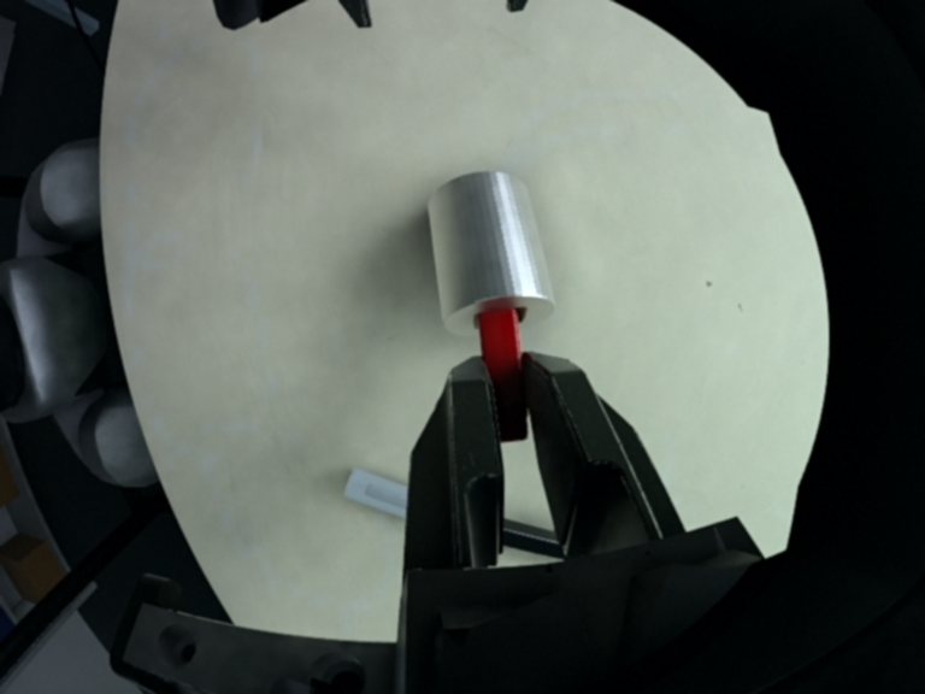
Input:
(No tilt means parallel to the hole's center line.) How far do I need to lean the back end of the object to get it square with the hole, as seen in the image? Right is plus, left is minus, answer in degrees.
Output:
4°
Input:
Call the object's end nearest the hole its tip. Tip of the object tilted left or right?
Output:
Right
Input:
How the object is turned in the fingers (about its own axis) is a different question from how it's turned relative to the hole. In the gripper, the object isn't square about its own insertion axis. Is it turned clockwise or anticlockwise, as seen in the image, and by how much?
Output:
anticlockwise, 10°
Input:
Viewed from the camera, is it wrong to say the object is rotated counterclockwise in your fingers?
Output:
No
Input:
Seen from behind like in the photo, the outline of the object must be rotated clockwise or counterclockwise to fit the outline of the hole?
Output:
clockwise
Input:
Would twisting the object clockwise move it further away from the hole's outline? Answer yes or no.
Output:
No
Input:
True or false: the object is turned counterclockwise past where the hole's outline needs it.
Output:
True
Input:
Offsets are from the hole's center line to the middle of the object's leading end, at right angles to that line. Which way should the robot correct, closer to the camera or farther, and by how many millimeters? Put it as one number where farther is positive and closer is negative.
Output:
+5.0 mm
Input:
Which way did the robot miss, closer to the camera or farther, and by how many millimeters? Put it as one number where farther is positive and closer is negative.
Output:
-5.0 mm
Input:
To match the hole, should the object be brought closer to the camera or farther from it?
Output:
Farther
